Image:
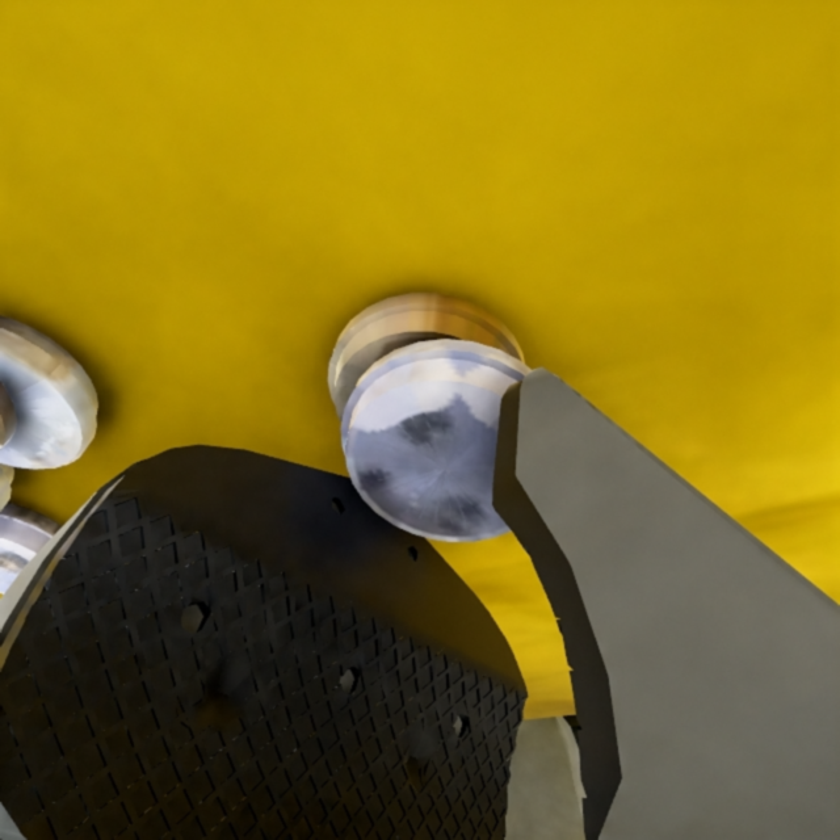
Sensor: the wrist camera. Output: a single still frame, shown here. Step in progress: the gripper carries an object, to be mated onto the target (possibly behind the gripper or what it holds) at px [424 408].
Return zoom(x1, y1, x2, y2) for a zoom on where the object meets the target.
zoom(180, 220, 670, 710)
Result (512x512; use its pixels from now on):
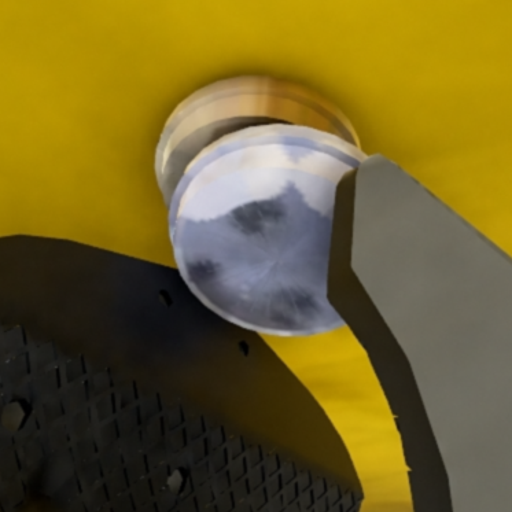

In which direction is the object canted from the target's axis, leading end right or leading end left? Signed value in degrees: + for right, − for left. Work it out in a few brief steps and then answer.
Leading end at [285, 223]
10 mm back along its center line: [274, 282]
If it were straight, that would be at [281, 292]
The difference has a component of 8.3 px left
At about 9.88 px/mm, that's 8.3 / 9.88 = 0.8 mm
Its rear end leans asin(0.8 / 10) = 5° that way, so its leading end points right
=> 5

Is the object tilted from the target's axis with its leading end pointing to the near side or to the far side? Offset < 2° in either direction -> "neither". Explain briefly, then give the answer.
If it were straight, the object would be seen about 44° from end-on
It's seen about 37° from end-on
Its rear end leans 44 - 37 = 7° to the near side, so its leading end points to the far side
=> far side

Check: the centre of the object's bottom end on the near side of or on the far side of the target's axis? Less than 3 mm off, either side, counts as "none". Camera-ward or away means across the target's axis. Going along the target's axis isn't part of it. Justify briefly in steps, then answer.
Leading end at [285, 223], target at [255, 196]
Gap along the axis ≈ 4.6 mm
Pushed straight on, it lands at [287, 196]
Its miss has a component of 2.6 px to the near side
Scale that way ≈ 6.21 px/mm
Offset = 2.6 / 6.21 = 0.4 mm
=> none
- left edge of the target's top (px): [159, 188]
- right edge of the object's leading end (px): [400, 239]
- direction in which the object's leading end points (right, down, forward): [0.16, -0.57, 0.80]
